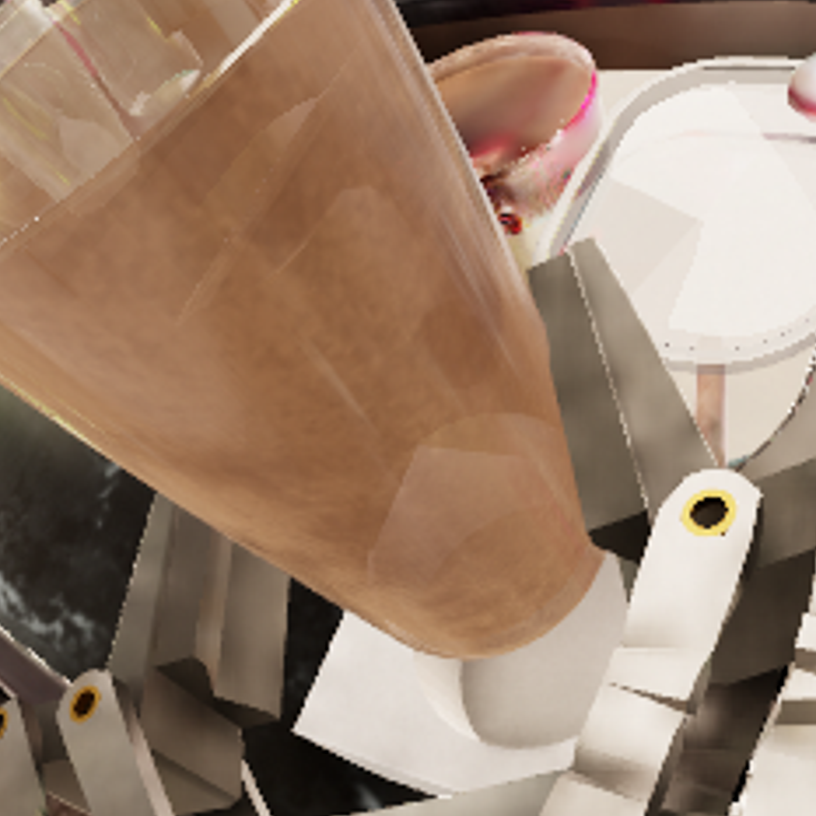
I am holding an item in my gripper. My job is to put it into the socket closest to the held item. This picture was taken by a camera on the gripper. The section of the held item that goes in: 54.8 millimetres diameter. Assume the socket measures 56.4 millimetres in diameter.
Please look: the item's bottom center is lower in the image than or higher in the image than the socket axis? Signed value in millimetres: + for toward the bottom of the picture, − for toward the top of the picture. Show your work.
Bottom at [485, 537], socket at [532, 620]
Gap along the axis ≈ 27.7 mm
Pushed straight in, it lands at [531, 594]
Its miss has a component of 26.0 px toward the top of the picture
Scale that way ≈ 4.18 px/mm
Offset = 26.0 / 4.18 = 6.2 mm
=> -6.2

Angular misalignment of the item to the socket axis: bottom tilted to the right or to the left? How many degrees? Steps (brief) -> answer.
Bottom at [485, 537]
50 mm back along its center line: [357, 386]
If it were straight, that would be at [361, 383]
The difference has a component of 4.2 px to the left
At about 6.26 px/mm, that's 4.2 / 6.26 = 0.7 mm
Its rear end leans asin(0.7 / 50) = 1° that way, so its bottom points to the right
=> Right, 1°

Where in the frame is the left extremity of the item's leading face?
[368, 566]

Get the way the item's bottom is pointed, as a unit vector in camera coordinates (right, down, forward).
[0.46, 0.53, 0.72]

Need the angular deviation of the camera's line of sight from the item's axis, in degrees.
35°

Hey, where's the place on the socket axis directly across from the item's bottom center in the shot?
[485, 566]
